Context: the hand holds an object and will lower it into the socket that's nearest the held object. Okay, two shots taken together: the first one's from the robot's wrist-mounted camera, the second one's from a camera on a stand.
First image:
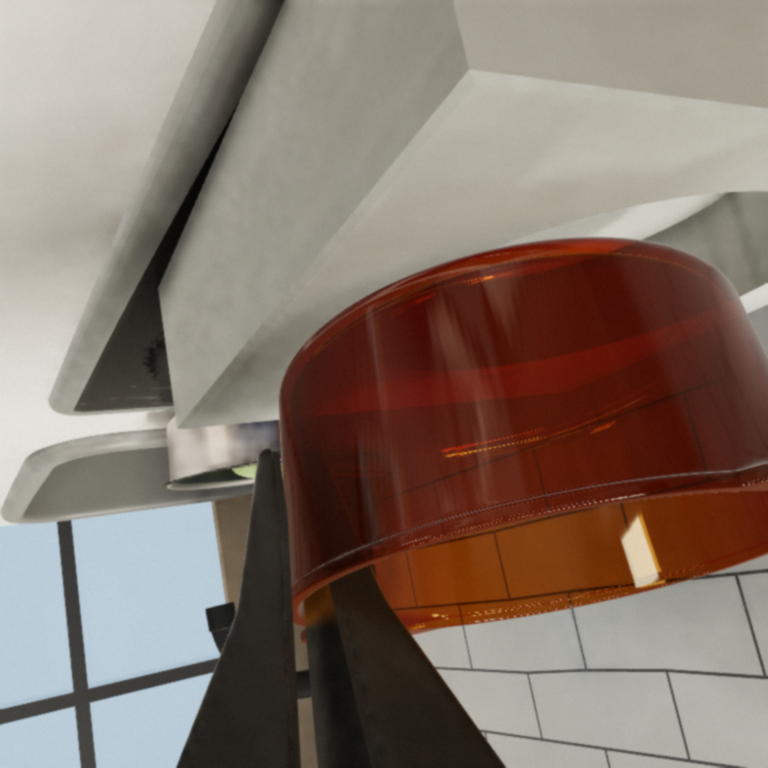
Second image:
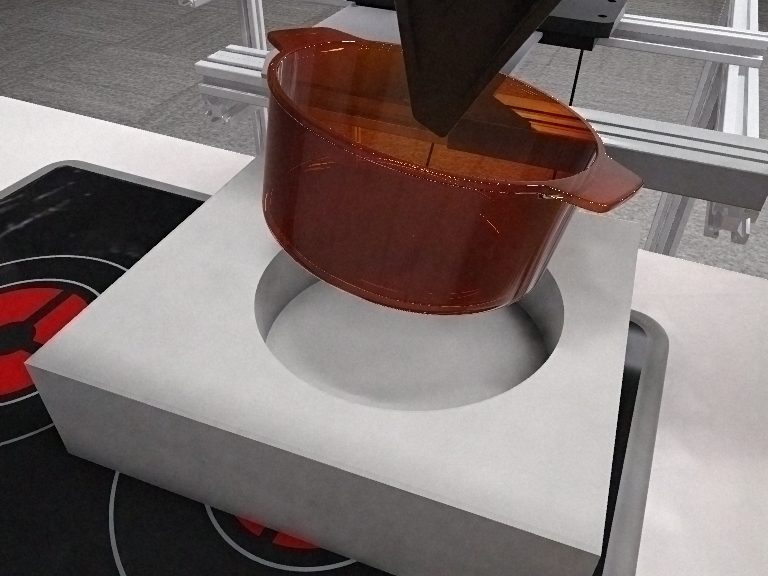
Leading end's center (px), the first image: (500, 363)
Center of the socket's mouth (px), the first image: (583, 302)
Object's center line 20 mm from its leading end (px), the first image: (526, 467)
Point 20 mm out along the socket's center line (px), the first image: (610, 407)
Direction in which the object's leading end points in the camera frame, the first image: [-0.15, -0.89, 0.42]
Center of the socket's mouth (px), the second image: (408, 291)
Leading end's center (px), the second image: (404, 229)
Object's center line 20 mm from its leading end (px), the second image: (421, 166)
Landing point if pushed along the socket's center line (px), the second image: (403, 253)
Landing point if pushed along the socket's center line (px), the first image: (490, 319)
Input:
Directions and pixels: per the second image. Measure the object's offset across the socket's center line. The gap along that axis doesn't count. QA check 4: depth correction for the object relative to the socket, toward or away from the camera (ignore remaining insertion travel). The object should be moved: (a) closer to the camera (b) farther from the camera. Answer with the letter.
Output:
a
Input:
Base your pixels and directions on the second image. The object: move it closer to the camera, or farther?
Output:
Closer
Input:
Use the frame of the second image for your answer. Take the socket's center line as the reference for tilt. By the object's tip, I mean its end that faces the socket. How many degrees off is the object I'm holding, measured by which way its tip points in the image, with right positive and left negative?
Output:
-12°
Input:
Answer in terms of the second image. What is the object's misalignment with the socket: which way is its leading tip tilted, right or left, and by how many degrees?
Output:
Left, 12 degrees
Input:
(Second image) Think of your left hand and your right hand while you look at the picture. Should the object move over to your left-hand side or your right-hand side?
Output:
It should move over to the right-hand side.
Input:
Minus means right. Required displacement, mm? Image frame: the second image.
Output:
-2.0 mm
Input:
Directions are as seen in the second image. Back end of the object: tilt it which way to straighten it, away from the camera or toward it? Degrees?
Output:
Toward the camera, 4°
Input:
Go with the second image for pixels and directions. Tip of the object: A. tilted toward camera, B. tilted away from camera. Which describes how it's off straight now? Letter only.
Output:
A
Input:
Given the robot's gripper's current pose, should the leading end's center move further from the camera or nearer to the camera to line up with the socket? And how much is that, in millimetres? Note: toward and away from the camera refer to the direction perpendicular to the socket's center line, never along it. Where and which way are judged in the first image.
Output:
Further, 4.7 mm
